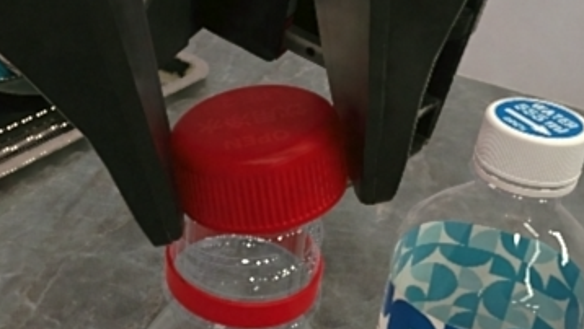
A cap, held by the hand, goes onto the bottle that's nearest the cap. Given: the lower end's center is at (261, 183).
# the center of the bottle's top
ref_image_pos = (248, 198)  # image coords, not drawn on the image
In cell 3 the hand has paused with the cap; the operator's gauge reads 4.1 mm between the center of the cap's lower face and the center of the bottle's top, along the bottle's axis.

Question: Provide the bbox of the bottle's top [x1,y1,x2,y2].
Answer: [179, 163, 319, 239]

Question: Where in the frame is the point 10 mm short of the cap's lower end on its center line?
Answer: (253, 133)

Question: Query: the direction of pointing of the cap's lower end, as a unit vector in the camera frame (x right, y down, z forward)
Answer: [0.20, 0.85, 0.48]

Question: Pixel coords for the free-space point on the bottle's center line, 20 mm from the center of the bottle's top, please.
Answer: (259, 95)

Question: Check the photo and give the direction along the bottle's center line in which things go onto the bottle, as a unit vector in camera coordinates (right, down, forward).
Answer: [-0.02, 0.87, 0.50]

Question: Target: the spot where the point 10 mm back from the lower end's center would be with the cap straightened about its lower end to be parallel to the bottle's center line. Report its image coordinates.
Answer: (266, 132)

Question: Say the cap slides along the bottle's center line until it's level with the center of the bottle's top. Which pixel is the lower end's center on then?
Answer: (259, 203)

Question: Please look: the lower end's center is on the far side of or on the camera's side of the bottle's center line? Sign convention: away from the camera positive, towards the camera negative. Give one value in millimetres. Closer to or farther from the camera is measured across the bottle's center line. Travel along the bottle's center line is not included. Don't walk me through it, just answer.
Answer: -1

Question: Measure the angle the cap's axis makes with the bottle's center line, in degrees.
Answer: 13°
